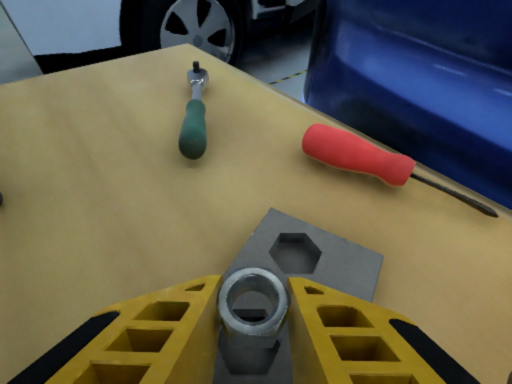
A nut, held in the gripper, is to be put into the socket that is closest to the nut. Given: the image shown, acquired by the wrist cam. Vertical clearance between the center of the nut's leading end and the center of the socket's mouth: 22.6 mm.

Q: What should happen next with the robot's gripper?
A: Swing the nut's top 4° to the near side, pivoting on its bottom. Shift the nut 0.18 cm left and 0.20 cm to the near side. Then slide it straight in.
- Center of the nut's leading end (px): [252, 313]
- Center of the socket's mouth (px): [248, 339]
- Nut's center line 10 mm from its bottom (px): [252, 299]
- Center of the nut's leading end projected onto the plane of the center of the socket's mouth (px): [253, 333]
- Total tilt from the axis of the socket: 4°
